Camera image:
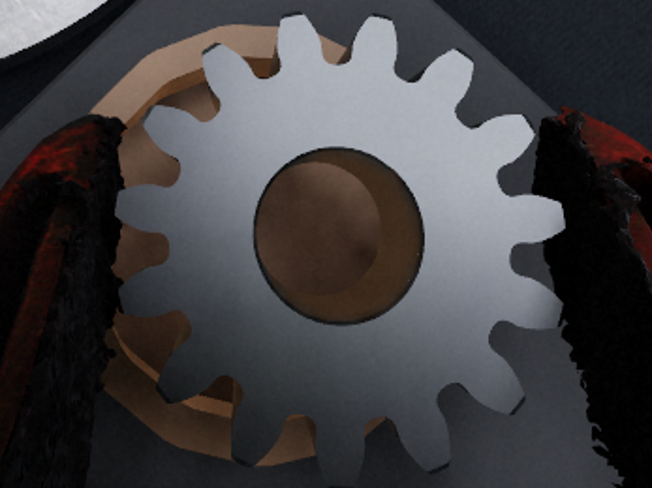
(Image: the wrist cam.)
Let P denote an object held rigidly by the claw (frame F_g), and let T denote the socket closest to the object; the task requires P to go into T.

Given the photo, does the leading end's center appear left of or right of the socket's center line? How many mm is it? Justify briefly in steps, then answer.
Leading end at x=316, y=227, socket at x=264, y=228
Gap along the axis ≈ 15.6 mm
Pushed straight in, it lands at x=290, y=230
Its miss has a component of 26.0 px right
Scale that way ≈ 7.31 px/mm
Offset = 26.0 / 7.31 = 3.6 mm
=> 3.6 mm right
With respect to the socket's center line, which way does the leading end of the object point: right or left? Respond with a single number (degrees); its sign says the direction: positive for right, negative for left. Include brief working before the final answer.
Leading end at x=316, y=227
20 mm back along its center line: x=332, y=232
If it were straight, that would be at x=361, y=222
The difference has a component of 28.5 px left
At about 9.99 px/mm, that's 28.5 / 9.99 = 2.9 mm
Its back end leans asin(2.9 / 20) = 8° that way, so its leading end points right
=> 8
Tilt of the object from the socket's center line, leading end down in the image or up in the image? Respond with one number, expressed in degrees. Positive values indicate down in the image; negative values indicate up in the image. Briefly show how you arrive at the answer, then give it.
Leading end at x=316, y=227
20 mm back along its center line: x=332, y=232
If it were straight, that would be at x=361, y=222
The difference has a component of 9.6 px down in the image
At about 10.68 px/mm, that's 9.6 / 10.68 = 0.9 mm
Its back end leans asin(0.9 / 20) = 3° that way, so its leading end points up in the image
=> -3
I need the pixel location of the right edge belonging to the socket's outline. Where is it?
x=434, y=229
